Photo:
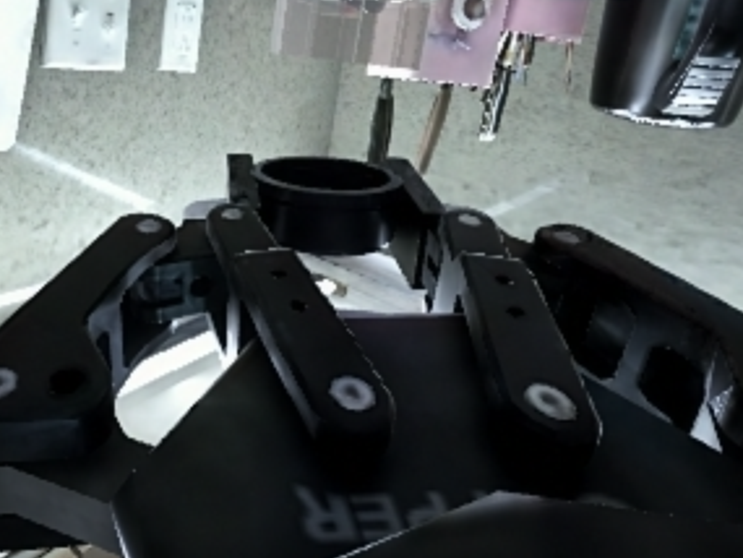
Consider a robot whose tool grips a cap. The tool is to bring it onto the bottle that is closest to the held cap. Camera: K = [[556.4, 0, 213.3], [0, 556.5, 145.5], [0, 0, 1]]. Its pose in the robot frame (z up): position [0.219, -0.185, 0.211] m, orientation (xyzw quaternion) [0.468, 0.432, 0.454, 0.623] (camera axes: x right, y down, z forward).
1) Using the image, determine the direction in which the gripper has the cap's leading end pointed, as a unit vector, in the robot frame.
[-0.04, -0.09, -1.00]
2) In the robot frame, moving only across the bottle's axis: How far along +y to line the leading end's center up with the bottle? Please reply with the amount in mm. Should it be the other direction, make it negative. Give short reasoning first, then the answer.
Move right ≈ 0.4 mm, along [-0.01, 1.00, 0.00]
Move to the far side ≈ -14.4 mm, along [1.00, 0.01, 0.00]
y: 0.4 × 1.0 + -14.4 × 0.01 = 0.3 mm
=> 0.3
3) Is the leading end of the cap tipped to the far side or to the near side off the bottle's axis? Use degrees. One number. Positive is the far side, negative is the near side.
-2
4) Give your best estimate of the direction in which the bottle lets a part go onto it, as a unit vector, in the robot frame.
[0.00, 0.00, -1.00]
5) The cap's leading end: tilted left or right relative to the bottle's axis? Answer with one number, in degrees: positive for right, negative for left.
-5
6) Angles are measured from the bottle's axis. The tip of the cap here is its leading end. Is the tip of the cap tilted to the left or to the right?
The tip is tilted to the left.
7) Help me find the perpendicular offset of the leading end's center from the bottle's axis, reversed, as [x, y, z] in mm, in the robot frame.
[-14.4, 0.2, 0.0]
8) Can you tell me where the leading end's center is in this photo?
[324, 172]
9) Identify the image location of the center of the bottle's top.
[343, 61]
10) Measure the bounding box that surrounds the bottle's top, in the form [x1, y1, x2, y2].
[271, 52, 419, 70]
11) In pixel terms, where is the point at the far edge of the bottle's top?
[343, 60]
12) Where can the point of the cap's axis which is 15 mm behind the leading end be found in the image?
[321, 223]
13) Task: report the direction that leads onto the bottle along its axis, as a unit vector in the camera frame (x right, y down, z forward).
[0.11, -0.98, -0.19]
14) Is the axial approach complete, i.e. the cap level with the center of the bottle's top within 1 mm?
No
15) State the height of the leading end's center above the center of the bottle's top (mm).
30.8 mm
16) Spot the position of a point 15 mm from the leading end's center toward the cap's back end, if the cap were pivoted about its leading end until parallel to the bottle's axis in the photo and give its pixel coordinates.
[316, 223]
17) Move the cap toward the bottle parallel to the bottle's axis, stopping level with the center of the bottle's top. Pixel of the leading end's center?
[342, 60]
